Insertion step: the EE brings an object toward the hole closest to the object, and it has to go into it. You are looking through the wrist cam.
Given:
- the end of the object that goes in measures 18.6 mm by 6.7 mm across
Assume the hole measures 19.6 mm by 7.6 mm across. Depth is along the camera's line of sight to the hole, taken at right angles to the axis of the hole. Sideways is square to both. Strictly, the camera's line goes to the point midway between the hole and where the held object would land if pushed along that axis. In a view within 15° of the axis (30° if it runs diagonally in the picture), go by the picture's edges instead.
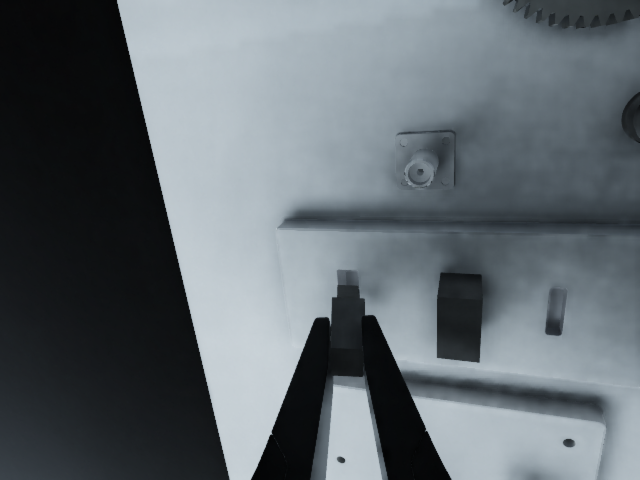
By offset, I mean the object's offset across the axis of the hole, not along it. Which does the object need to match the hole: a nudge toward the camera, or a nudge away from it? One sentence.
It needs a nudge away from the camera.

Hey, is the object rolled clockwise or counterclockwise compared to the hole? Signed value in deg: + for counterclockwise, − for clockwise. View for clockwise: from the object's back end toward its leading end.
-7

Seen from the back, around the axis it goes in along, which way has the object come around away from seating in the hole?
Clockwise

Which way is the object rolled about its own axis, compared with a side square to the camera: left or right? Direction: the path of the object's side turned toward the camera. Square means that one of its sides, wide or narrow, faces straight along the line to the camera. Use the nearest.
right

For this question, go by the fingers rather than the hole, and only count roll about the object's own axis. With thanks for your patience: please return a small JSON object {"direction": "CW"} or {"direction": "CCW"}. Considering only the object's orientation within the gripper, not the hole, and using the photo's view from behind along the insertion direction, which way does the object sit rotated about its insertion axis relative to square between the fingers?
{"direction": "CW"}

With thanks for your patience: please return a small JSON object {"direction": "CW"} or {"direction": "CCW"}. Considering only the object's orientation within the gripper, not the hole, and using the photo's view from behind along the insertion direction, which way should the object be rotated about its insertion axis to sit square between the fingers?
{"direction": "CCW"}

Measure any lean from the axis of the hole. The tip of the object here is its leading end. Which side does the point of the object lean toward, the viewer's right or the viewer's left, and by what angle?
The viewer's left, 15°

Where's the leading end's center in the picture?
[346, 309]

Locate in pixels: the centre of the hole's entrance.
[349, 295]

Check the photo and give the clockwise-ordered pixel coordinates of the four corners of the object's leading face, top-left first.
[337, 284], [358, 285], [355, 332], [335, 331]

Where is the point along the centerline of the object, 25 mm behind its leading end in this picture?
[347, 361]

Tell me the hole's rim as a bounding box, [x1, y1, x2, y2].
[336, 269, 361, 320]

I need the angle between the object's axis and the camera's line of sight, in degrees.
34 deg

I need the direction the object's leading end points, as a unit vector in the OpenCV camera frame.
[0.05, -0.43, 0.90]

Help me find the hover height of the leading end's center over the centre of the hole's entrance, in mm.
9.6 mm

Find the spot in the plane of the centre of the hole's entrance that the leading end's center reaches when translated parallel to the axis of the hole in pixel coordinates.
[353, 295]

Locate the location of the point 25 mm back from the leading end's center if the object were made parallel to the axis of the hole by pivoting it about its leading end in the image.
[324, 355]
